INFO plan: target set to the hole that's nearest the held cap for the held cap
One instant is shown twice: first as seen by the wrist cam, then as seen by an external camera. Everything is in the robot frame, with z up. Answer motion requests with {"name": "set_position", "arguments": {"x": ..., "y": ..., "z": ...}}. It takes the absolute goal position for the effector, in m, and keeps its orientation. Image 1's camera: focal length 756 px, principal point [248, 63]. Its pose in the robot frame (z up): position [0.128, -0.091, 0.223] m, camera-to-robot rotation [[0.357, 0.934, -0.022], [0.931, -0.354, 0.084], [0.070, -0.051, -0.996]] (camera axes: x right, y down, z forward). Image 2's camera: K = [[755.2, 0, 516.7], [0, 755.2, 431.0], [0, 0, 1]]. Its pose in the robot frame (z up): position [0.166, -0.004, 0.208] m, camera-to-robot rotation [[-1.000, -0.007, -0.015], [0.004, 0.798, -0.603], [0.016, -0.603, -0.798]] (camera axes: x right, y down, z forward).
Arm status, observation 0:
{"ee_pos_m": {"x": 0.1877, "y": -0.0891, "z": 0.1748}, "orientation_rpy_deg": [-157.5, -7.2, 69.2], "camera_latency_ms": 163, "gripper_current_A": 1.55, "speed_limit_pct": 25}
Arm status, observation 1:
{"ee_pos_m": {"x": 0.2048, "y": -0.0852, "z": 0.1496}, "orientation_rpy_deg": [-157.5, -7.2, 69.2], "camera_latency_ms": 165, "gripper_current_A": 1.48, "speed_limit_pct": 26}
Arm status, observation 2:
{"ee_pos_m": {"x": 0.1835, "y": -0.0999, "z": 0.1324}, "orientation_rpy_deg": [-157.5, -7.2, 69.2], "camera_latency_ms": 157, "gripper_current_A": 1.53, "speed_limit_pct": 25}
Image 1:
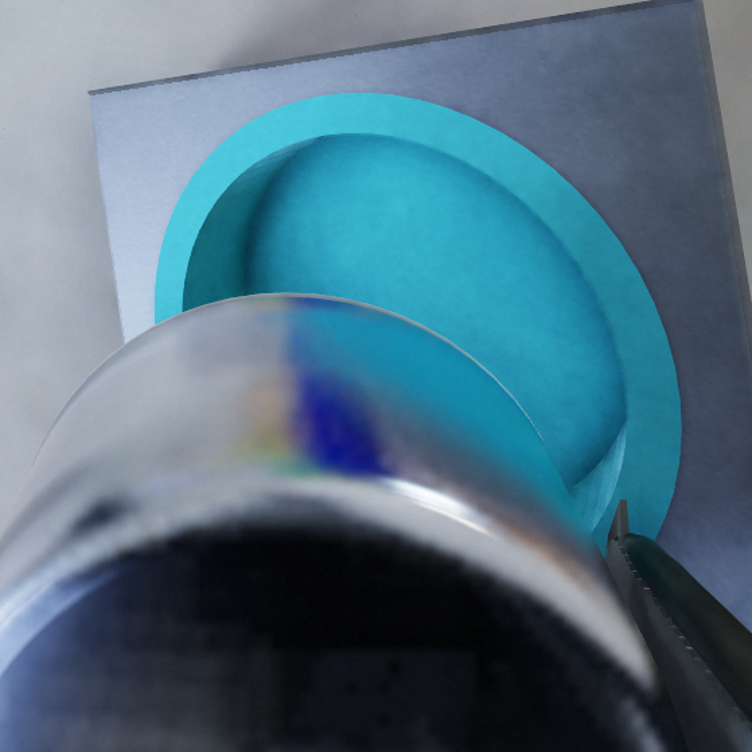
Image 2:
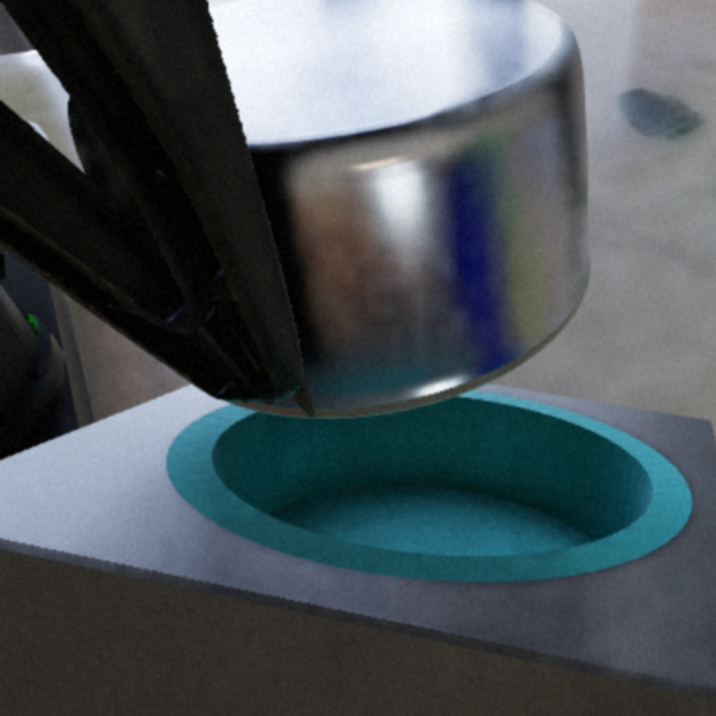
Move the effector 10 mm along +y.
{"name": "set_position", "arguments": {"x": 0.1835, "y": -0.0899, "z": 0.1324}}
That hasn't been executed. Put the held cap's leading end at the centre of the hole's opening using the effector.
{"name": "set_position", "arguments": {"x": 0.1733, "y": -0.0797, "z": 0.1115}}
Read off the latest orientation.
[-157.5, -7.2, 69.2]
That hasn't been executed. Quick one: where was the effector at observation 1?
{"x": 0.2048, "y": -0.0852, "z": 0.1496}
